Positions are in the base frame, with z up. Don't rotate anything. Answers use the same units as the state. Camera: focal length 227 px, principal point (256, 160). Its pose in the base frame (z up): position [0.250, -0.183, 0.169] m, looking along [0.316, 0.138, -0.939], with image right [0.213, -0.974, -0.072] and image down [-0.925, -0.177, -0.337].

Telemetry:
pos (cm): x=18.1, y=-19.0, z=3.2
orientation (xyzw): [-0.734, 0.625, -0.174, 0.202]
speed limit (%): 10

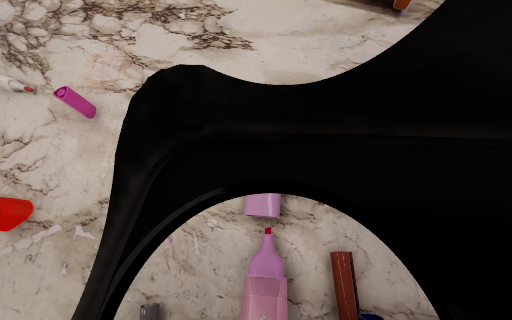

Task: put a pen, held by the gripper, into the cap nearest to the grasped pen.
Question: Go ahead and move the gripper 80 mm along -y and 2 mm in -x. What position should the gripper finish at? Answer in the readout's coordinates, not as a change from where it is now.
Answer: x=17.9, y=-27.0, z=3.2
